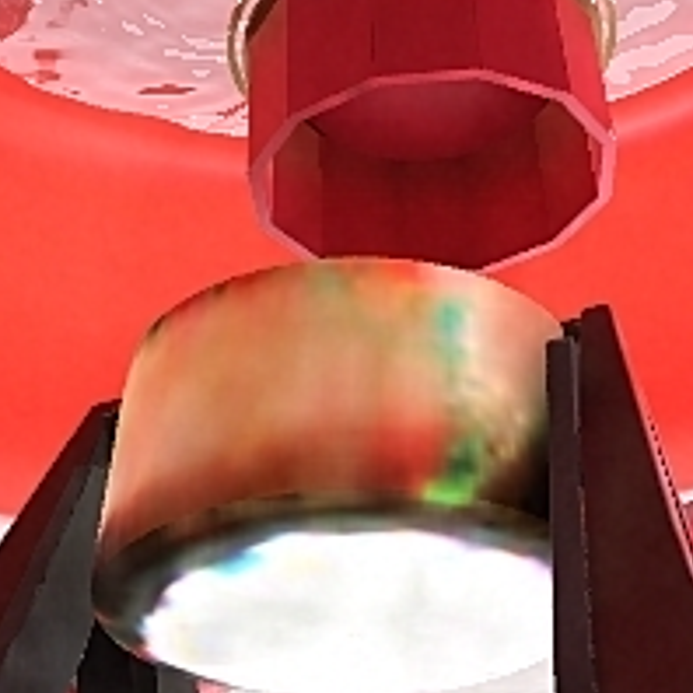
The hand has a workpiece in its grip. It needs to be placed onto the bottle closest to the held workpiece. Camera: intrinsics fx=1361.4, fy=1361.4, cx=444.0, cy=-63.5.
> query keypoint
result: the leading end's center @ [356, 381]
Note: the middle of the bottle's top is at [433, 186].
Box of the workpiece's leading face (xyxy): [127, 252, 579, 484]
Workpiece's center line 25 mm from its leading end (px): [355, 641]
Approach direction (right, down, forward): [-0.08, -0.72, 0.69]
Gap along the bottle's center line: 18.5 mm
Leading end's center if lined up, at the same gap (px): [446, 344]
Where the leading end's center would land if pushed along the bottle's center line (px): [350, 224]
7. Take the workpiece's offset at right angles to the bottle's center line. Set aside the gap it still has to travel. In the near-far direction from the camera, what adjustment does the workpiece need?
Move it nearer the camera.
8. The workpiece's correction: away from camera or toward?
Toward the camera.
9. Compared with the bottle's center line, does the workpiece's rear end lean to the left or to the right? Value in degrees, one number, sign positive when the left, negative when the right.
2
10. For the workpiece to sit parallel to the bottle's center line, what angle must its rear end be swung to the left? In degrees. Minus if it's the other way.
-2
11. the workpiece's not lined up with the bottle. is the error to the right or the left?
to the left
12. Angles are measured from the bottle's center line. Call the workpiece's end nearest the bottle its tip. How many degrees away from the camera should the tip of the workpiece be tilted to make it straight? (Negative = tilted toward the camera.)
-3°
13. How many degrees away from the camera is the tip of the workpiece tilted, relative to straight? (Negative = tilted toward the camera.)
3°
